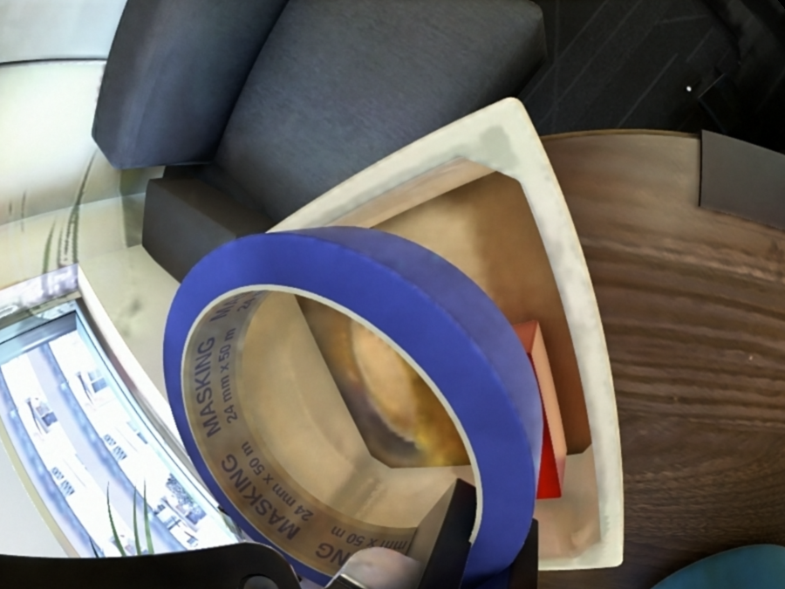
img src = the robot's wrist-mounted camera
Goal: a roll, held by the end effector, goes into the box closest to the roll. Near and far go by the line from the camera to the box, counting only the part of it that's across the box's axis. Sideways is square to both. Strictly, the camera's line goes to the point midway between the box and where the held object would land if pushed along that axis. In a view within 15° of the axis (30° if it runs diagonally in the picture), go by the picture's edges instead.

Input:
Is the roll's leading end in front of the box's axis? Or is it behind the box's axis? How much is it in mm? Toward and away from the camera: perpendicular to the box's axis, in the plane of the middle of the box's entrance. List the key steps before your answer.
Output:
Leading end at (349, 419), box at (374, 432)
Gap along the axis ≈ 9.1 mm
Pushed straight in, it lands at (366, 401)
Its miss has a component of 17.7 px toward the viewer
Scale that way ≈ 2.38 px/mm
Offset = 17.7 / 2.38 = 7.4 mm
Answer: In front, 7.4 mm
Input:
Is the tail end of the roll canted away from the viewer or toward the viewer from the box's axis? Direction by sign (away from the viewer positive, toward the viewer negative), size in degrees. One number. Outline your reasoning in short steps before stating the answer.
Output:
If it were straight, the roll would be seen about 49° from end-on
It's seen about 44° from end-on
Its tail end leans 49 - 44 = 5° toward the viewer, so its leading end points away from the viewer
Answer: -5
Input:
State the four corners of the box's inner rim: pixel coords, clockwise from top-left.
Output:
(192, 307), (500, 135), (604, 557), (323, 538)
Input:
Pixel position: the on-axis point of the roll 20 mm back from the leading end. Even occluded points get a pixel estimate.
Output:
(304, 461)
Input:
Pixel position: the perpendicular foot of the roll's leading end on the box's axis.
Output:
(358, 451)
